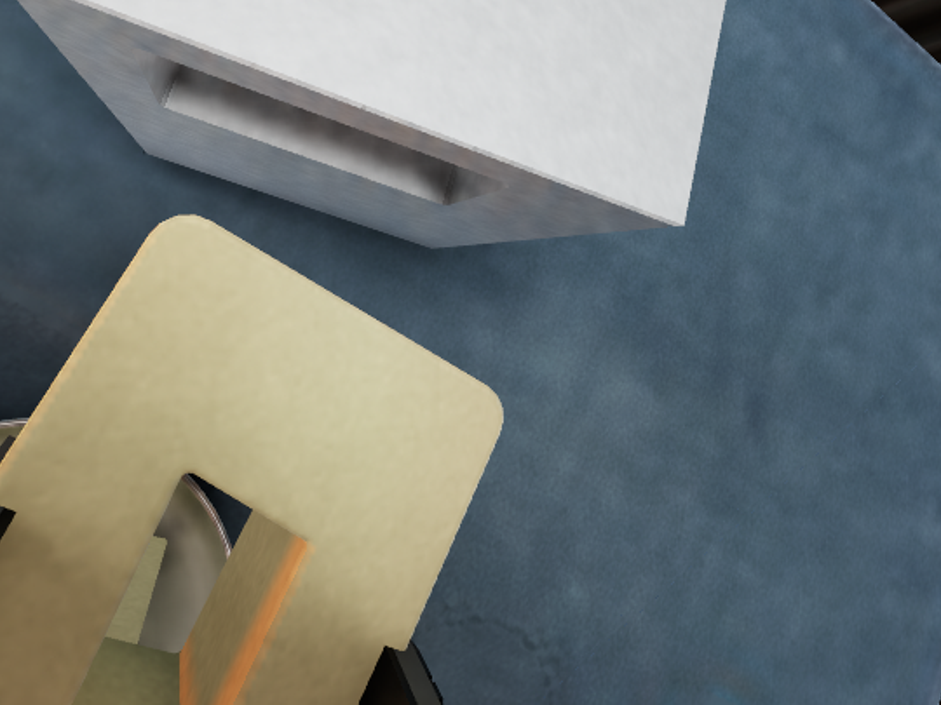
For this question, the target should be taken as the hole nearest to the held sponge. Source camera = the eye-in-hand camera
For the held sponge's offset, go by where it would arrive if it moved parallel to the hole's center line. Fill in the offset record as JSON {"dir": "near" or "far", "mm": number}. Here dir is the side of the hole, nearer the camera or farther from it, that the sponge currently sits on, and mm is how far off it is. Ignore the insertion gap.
{"dir": "near", "mm": 5.7}
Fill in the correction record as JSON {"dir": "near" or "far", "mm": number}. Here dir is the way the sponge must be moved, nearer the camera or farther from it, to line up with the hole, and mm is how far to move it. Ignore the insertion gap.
{"dir": "far", "mm": 5.7}
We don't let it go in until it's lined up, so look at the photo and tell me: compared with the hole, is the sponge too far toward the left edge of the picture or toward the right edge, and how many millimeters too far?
Toward the right edge, 12.8 mm
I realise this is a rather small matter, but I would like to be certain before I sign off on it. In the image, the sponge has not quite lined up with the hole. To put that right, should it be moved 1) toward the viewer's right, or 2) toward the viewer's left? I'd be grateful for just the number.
2
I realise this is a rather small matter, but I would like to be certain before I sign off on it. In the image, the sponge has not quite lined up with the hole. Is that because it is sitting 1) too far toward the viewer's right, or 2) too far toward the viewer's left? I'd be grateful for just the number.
1
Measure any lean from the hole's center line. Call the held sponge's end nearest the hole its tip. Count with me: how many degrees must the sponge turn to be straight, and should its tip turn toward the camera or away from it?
2 degrees, toward the camera.
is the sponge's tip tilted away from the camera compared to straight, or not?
yes
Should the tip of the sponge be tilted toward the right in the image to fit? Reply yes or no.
no
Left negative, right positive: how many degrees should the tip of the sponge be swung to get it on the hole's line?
-14°
